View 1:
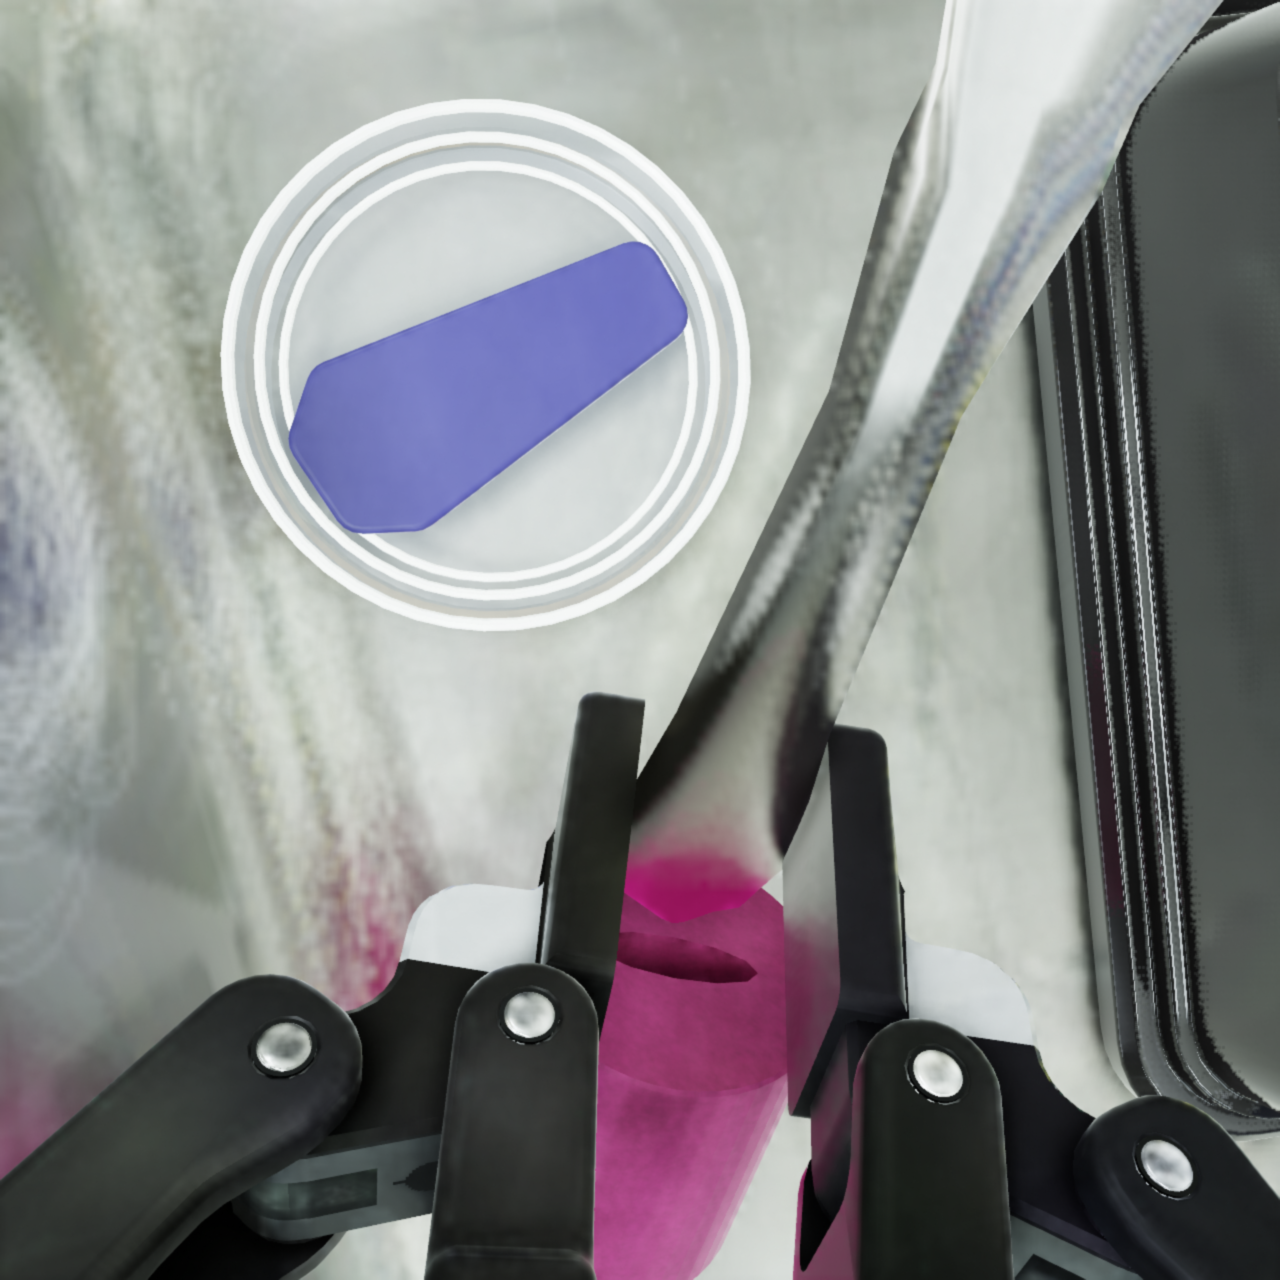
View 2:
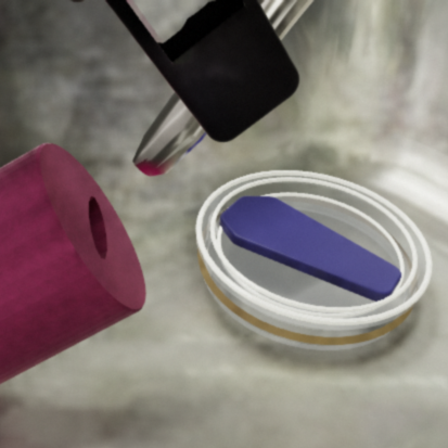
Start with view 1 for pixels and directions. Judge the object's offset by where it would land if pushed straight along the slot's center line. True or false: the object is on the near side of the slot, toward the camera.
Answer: True
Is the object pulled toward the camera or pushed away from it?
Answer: pulled
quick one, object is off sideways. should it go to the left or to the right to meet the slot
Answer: to the right
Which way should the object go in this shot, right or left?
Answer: It should go right.
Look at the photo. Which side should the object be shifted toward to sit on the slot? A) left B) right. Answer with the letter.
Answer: B
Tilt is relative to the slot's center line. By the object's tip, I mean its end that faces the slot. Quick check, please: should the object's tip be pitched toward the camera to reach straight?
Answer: Yes
